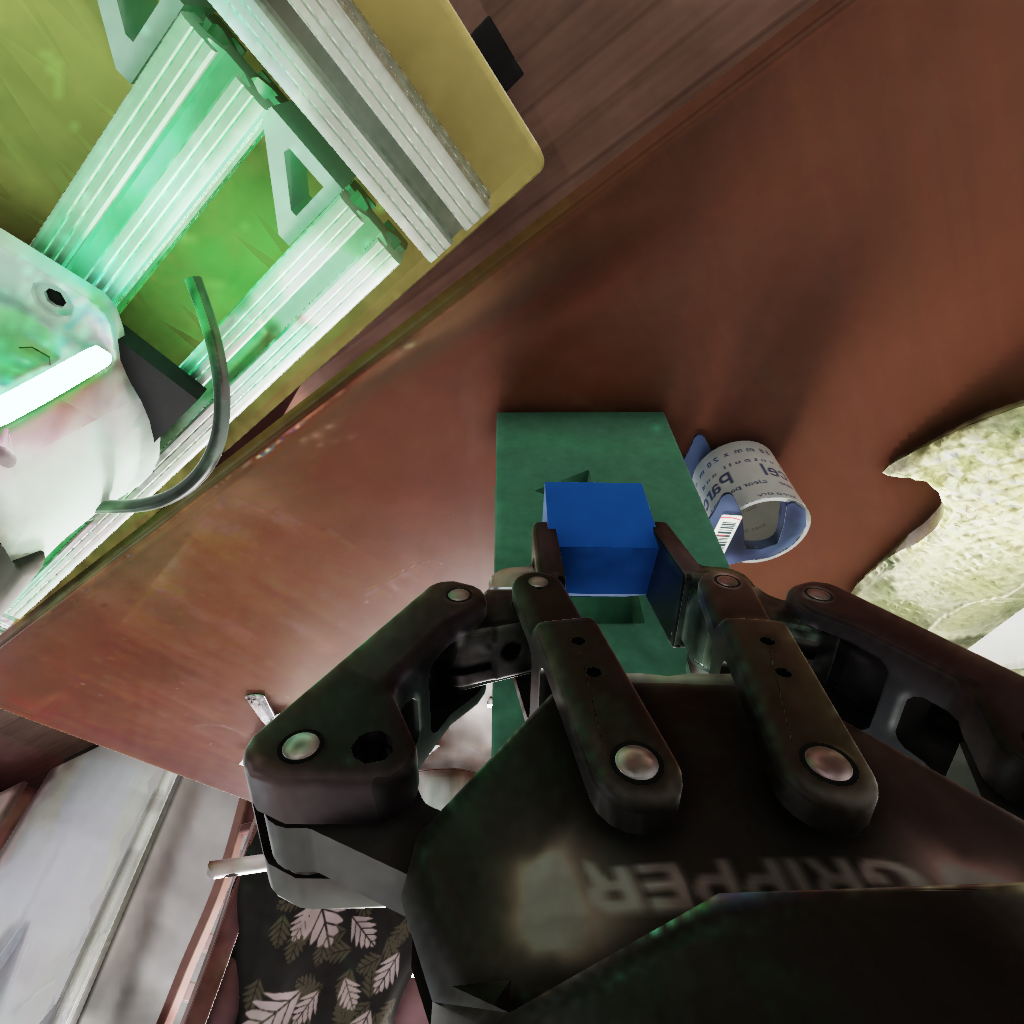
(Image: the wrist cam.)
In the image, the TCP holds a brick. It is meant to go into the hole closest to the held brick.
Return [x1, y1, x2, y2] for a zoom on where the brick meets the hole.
[440, 460, 730, 750]
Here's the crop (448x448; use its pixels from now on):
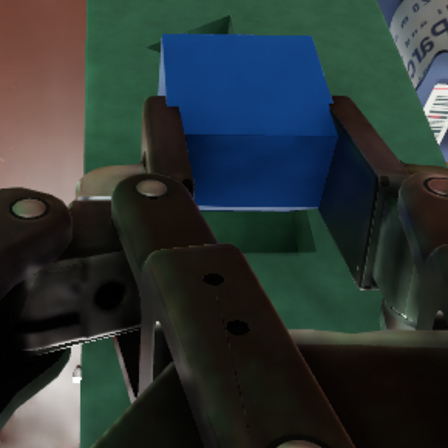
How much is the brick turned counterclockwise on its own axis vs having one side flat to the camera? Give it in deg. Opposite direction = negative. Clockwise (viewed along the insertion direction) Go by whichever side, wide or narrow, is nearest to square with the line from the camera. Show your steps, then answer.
Across its leading end, its midline runs from (169, 166) to (297, 168)
Square to the camera, that would run from (170, 157) to (298, 177)
So it's rolled about 12° counterclockwise
Answer: 12
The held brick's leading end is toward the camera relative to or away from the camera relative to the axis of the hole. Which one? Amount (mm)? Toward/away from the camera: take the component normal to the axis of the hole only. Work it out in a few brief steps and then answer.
Leading end at (233, 167), hole at (228, 193)
Gap along the axis ≈ 26.3 mm
Pushed straight in, it lands at (222, 242)
Its miss has a component of 49.9 px toward the camera
Scale that way ≈ 3.18 px/mm
Offset = 49.9 / 3.18 = 15.7 mm
Answer: Toward, 15.7 mm
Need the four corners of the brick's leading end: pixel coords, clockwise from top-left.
(166, 123), (287, 125), (308, 215), (172, 213)
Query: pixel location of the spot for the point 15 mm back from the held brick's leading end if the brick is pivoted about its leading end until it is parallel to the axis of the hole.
(240, 117)
